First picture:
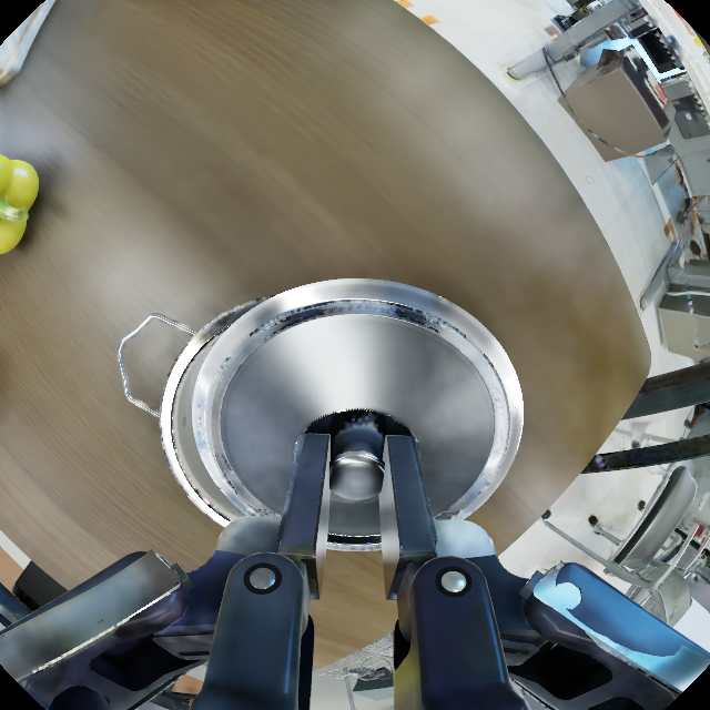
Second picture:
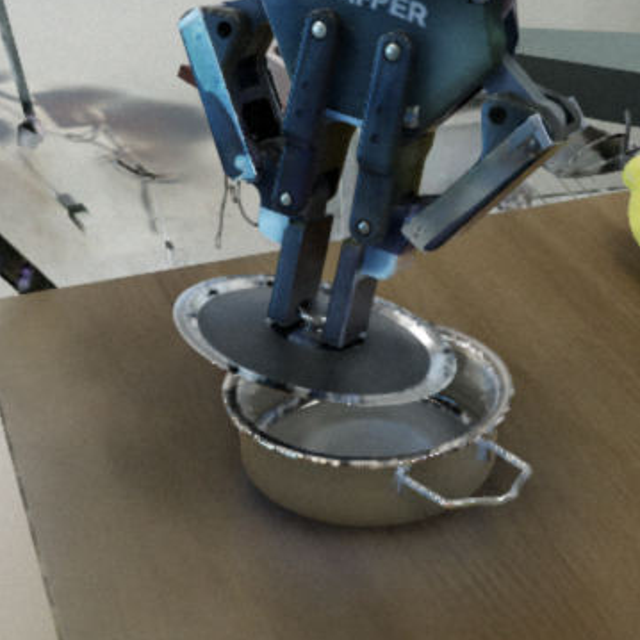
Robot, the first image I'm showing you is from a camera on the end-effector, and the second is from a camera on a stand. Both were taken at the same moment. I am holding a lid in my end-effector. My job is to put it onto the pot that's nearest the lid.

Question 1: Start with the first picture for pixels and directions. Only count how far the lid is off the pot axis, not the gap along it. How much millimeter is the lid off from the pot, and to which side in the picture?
17.3 mm to the right
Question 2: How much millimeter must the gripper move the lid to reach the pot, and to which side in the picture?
17.3 mm to the left
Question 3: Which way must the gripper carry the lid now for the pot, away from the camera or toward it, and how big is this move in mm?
Away from the camera, 3.9 mm.
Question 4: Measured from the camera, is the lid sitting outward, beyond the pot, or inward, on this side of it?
Inward
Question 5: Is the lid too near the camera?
Yes
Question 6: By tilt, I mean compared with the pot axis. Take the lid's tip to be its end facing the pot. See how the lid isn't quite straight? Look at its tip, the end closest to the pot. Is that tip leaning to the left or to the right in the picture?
Right
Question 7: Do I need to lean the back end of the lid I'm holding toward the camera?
Yes.
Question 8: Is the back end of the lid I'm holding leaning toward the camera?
No.
